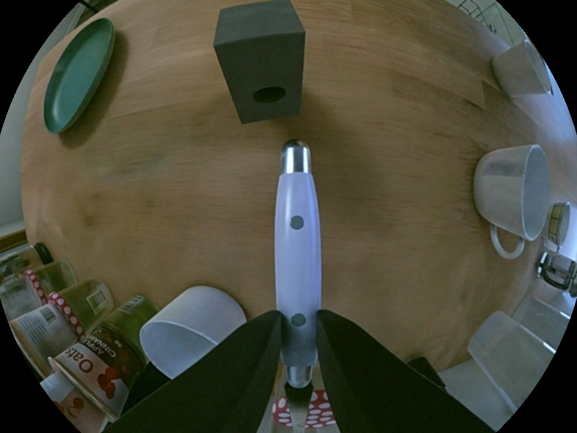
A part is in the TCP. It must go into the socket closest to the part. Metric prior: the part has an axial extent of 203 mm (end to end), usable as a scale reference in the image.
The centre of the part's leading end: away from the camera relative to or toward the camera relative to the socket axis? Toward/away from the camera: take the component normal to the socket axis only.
toward
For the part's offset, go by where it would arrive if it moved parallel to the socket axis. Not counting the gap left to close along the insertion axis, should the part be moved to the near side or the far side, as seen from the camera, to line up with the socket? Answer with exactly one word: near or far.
far
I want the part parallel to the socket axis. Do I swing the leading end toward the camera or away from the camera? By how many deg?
toward, 3°
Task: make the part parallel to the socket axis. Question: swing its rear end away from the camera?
yes
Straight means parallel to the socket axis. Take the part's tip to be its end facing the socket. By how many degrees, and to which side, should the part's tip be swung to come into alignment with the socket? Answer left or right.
7 degrees, left
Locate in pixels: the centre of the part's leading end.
(294, 140)
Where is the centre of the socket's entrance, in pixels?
(269, 95)
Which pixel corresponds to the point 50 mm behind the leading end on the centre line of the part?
(297, 257)
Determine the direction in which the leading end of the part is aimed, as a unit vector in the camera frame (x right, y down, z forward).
[-0.01, -0.98, 0.21]
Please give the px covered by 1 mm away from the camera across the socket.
1.2
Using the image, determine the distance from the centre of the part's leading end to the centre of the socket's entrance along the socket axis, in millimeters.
34 mm
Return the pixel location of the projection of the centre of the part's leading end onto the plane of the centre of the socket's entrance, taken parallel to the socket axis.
(284, 87)
